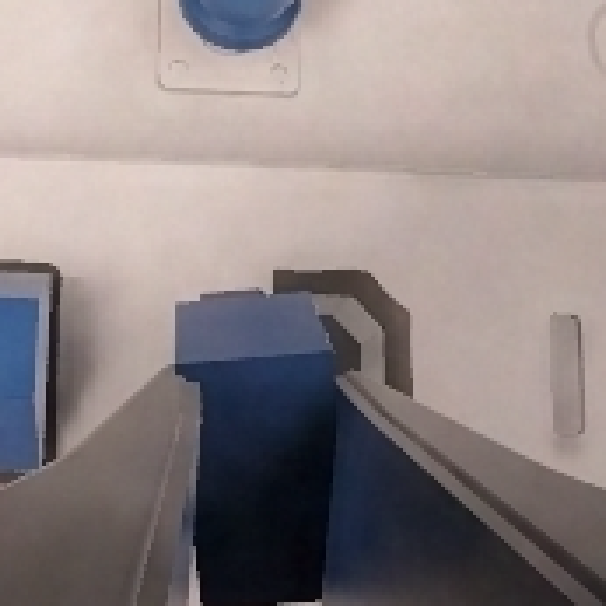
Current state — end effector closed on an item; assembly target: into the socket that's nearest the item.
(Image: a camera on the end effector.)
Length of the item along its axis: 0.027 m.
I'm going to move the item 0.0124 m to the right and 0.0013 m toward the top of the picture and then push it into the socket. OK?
No. Swing the item's back end 5 degrees to the right and 28 degrees toward the top of the picture, pivoting on its leading end. Then make that move, and push it straight in.
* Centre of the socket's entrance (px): (342, 376)
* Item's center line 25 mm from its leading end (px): (263, 479)
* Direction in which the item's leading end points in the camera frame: [0.04, -0.22, 0.97]
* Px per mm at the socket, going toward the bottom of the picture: 9.0
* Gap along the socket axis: 0.0126 m
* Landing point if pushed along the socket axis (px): (231, 388)
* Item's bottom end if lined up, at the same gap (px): (370, 358)
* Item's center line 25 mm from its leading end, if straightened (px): (293, 325)
